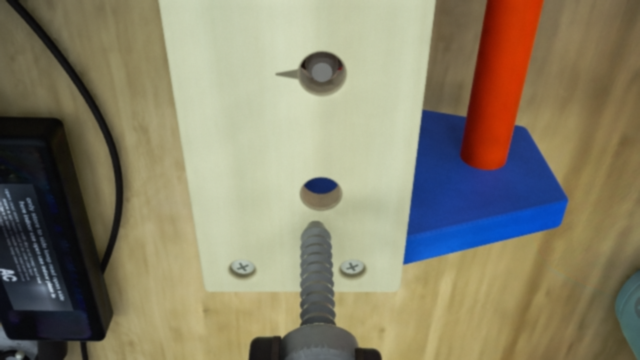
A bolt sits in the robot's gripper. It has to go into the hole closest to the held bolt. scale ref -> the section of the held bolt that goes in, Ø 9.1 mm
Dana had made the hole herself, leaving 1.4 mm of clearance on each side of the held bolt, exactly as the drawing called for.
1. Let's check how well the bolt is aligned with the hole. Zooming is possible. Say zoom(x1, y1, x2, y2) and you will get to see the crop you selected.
zoom(220, 130, 430, 340)
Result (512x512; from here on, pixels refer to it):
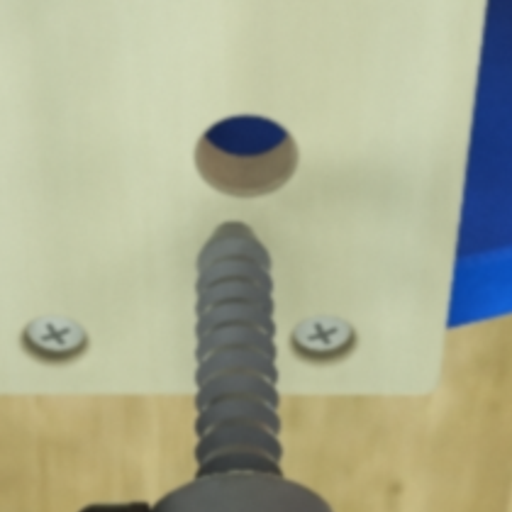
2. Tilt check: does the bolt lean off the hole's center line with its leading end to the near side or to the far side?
near side
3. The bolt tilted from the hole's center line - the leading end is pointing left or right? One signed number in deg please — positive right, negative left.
-1
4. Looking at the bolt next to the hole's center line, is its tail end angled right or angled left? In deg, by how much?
right, 1°
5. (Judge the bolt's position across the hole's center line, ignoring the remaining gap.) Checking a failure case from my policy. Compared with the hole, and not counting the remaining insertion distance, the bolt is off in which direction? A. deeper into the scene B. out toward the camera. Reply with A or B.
A
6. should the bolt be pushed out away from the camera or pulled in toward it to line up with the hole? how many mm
pulled in toward the camera, 4.6 mm
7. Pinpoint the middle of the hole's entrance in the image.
(246, 157)
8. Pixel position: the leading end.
(233, 237)
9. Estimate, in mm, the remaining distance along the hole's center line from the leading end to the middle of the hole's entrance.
10.2 mm
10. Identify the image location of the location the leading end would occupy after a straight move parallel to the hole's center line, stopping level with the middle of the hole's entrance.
(233, 186)
